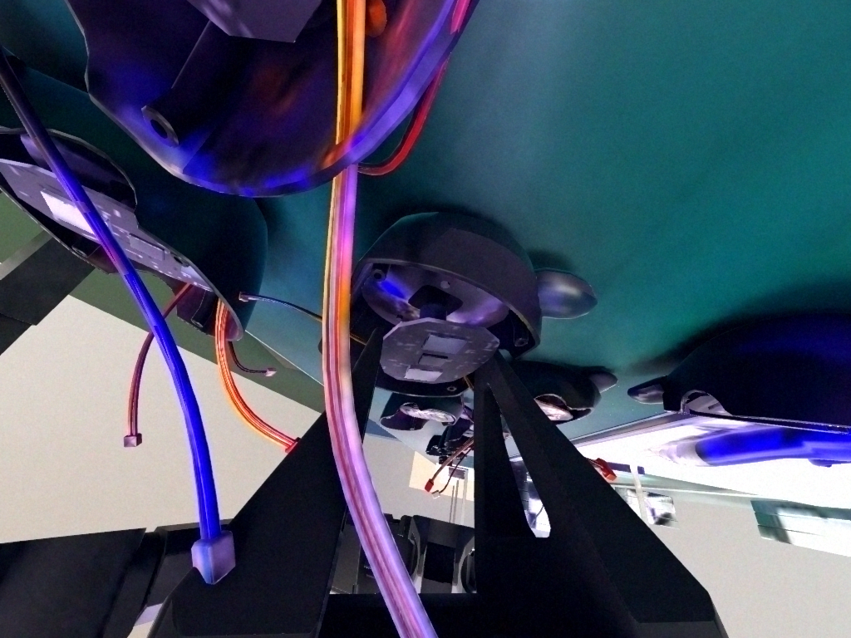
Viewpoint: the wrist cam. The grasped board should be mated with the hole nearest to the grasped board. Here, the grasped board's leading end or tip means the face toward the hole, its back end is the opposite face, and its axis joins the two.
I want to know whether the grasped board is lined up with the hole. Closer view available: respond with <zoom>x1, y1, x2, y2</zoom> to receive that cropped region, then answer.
<zoom>360, 240, 510, 390</zoom>
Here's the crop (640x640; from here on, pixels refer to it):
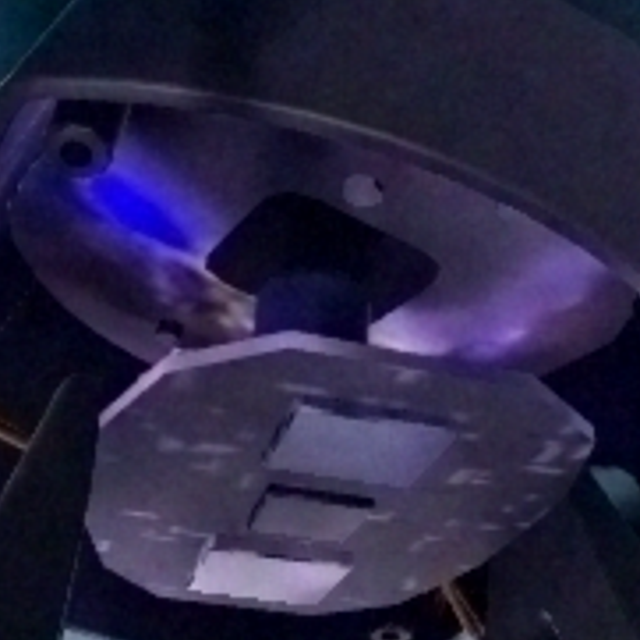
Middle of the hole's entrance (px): (319, 268)
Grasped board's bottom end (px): (312, 292)
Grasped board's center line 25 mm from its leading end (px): (301, 518)
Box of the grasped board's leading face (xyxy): [256, 261, 368, 321]
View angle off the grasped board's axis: 59°
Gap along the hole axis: 3 mm
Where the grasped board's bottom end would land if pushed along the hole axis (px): (317, 267)
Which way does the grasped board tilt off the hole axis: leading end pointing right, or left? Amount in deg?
Left, 7°
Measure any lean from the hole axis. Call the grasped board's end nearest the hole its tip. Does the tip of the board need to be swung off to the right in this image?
Yes.
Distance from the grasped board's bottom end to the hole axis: 0 mm
